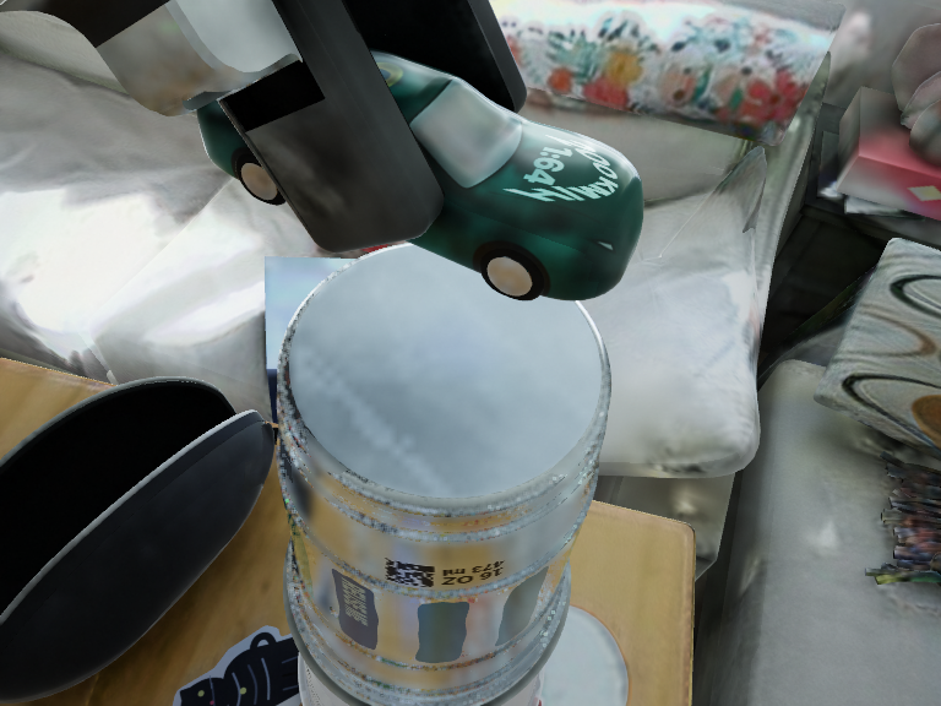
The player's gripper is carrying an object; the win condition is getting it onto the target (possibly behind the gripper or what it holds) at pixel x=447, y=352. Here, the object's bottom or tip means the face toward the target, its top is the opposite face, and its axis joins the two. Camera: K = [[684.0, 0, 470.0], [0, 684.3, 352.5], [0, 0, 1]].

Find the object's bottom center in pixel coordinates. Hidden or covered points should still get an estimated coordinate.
(416, 197)

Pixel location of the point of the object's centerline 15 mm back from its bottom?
(417, 116)

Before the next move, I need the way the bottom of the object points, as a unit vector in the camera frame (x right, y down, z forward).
[-0.06, 0.62, 0.78]

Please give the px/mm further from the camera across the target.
4.1

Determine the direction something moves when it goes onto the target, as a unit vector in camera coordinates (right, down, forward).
[-0.07, 0.60, 0.80]

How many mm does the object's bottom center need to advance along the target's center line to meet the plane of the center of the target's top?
32.4 mm

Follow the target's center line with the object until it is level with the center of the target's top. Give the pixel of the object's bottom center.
(415, 321)

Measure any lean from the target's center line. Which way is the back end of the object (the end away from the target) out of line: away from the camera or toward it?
Away from the camera

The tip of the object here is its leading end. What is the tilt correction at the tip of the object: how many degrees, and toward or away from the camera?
2° away from the camera

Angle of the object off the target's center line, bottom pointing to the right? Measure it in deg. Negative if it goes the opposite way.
1

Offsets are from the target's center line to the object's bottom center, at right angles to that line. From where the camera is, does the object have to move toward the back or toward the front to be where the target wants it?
front

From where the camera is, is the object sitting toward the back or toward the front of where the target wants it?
back
